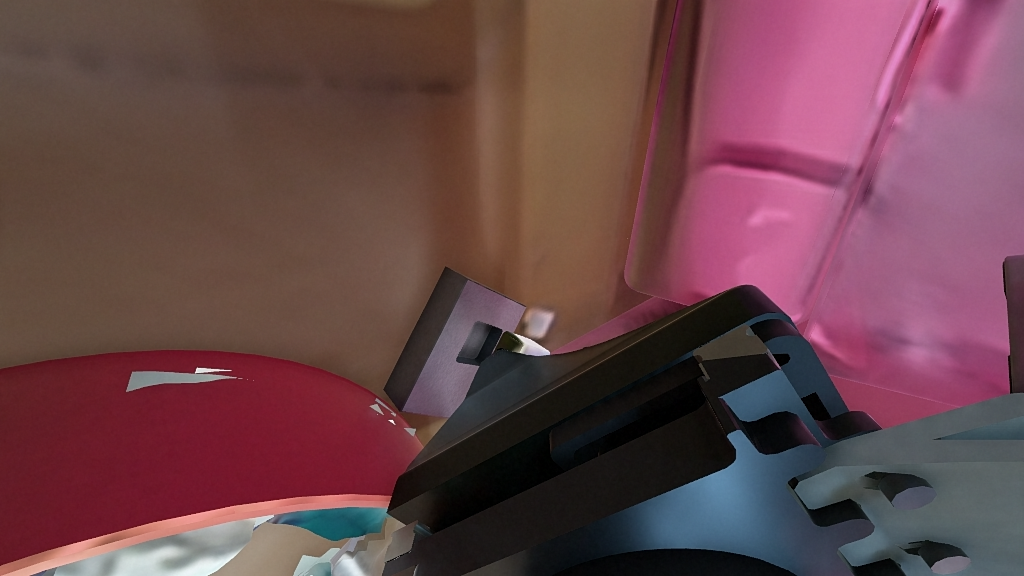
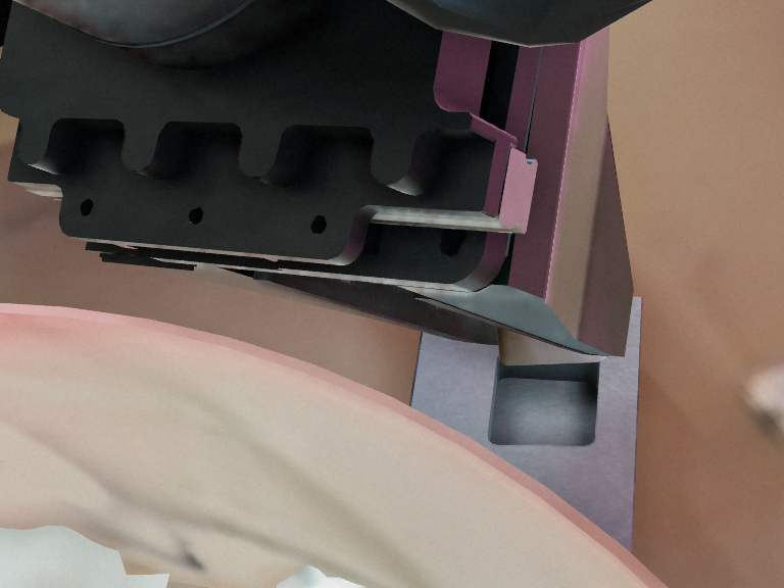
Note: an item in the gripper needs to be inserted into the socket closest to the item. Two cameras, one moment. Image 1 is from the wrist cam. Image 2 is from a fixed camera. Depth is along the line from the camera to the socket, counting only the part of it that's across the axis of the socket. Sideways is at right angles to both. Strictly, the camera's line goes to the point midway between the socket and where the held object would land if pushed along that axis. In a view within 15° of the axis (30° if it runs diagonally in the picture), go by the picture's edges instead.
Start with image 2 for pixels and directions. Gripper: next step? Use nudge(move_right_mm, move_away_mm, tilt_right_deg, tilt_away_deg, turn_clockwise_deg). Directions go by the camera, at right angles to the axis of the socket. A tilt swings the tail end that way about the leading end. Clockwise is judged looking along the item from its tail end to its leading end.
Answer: nudge(-1.5, -3.6, 4, -1, 0)
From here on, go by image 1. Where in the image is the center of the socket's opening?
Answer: (480, 345)
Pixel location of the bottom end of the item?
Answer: (508, 356)
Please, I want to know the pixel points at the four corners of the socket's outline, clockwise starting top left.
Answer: (476, 319), (503, 329), (483, 369), (454, 361)
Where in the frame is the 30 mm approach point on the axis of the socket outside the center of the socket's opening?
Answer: (516, 372)
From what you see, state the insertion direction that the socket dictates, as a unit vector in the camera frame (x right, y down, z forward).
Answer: [-0.61, -0.31, 0.73]
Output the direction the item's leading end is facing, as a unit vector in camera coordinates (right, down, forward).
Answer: [-0.57, -0.27, 0.78]
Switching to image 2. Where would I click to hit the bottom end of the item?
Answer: (556, 319)
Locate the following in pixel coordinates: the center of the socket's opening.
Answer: (544, 398)
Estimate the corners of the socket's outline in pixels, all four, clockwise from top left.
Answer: (497, 347), (600, 355), (594, 452), (486, 443)
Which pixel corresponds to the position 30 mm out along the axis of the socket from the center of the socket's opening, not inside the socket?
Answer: (549, 297)
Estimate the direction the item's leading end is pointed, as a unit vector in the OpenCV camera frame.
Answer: [0.12, 0.66, 0.74]
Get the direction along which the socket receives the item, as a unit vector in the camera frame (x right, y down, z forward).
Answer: [0.05, 0.65, 0.76]
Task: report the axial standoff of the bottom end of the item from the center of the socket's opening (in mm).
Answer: 19.6 mm
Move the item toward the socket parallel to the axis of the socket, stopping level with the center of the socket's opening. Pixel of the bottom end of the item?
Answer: (552, 383)
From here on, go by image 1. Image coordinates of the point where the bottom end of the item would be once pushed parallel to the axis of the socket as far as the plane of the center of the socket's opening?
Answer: (485, 339)
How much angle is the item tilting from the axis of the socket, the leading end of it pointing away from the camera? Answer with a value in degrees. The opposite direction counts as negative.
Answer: 4
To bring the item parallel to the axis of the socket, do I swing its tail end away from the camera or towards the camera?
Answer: Away
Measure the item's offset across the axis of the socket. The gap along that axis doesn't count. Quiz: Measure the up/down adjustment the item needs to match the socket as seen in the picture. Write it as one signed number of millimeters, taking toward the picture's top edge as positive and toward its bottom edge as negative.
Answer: -3.9 mm
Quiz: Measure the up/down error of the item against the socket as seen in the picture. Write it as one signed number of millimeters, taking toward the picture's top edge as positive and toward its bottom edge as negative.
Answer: +3.9 mm
